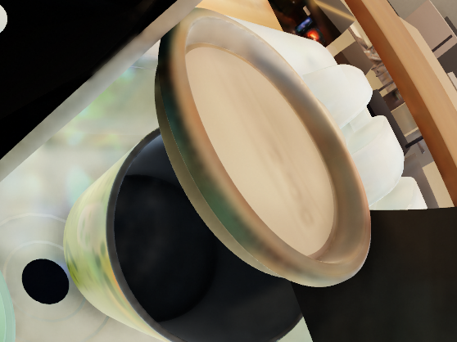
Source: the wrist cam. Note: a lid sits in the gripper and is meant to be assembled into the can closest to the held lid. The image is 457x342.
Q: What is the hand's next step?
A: Swing the lid's back end 4 degrees down in the image and 14 degrees toward the camera, pivoting on its leading end. Move the lid 16.1 mm down in the image and 3.7 mm toward the camera. Then push it straight in.
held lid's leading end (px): (263, 145)
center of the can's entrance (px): (238, 230)
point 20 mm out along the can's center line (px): (302, 211)
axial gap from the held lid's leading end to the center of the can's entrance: 15.0 mm
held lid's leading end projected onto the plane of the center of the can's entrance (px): (223, 167)
